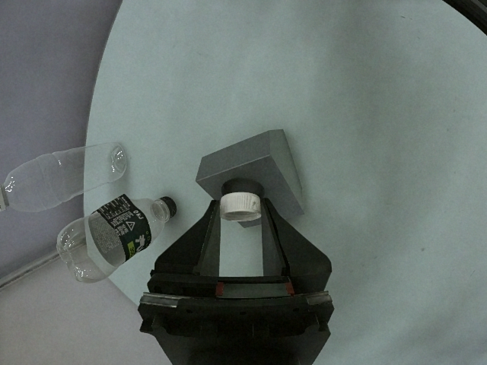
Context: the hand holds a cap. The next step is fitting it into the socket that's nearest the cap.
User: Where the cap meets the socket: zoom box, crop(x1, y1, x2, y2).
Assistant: crop(190, 150, 290, 250)
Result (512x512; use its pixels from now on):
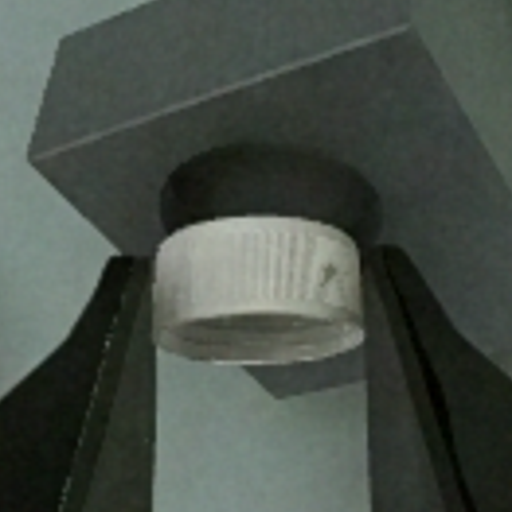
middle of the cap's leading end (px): (256, 248)
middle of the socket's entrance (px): (270, 217)
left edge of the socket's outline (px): (158, 207)
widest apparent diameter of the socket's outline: 225 px
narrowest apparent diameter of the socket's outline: 140 px
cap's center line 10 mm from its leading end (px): (258, 313)
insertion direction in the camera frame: [0.07, -0.75, 0.66]
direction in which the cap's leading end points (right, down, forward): [-0.02, -0.92, 0.40]
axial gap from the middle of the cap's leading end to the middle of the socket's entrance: 0.60 cm
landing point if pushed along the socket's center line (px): (259, 216)
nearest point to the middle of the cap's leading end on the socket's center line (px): (267, 249)
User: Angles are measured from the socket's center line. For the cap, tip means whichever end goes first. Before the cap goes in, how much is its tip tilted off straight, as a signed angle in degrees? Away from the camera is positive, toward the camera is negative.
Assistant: -18°
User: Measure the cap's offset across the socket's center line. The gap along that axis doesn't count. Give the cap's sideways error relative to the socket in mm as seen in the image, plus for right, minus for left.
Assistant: -1.6 mm
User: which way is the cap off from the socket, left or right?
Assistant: left
